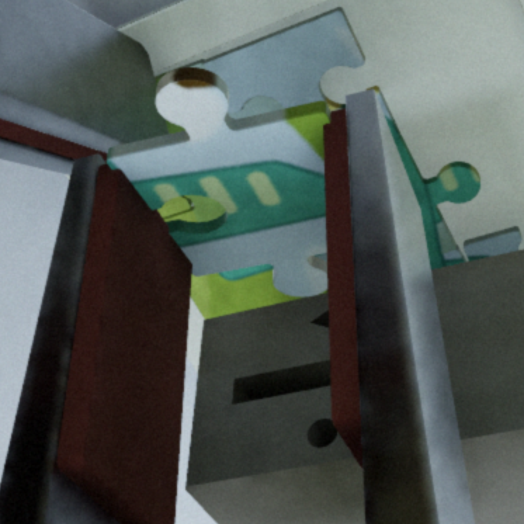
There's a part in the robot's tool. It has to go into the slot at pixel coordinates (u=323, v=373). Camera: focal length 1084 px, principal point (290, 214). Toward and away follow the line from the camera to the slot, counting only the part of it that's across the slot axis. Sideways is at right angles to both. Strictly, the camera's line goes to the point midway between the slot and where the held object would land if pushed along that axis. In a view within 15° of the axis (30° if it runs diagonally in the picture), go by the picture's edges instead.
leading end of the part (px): (310, 290)
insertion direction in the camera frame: [0.37, 0.64, 0.68]

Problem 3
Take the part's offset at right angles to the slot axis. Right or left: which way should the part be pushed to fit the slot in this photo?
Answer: It should be pushed to the left.

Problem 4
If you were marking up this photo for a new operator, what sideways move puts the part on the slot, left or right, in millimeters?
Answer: Left, 5.2 mm
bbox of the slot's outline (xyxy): [232, 341, 419, 404]
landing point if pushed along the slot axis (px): (352, 358)
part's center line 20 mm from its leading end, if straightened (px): (257, 203)
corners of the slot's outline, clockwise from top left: (234, 378), (417, 341), (419, 368), (232, 404)

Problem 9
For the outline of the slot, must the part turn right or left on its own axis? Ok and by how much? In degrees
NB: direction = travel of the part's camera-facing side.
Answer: right, 1 deg

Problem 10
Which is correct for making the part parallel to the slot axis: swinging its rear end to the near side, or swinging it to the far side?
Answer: far side

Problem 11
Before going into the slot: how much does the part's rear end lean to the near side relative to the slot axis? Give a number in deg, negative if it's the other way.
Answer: 8
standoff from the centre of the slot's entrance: 18.3 mm
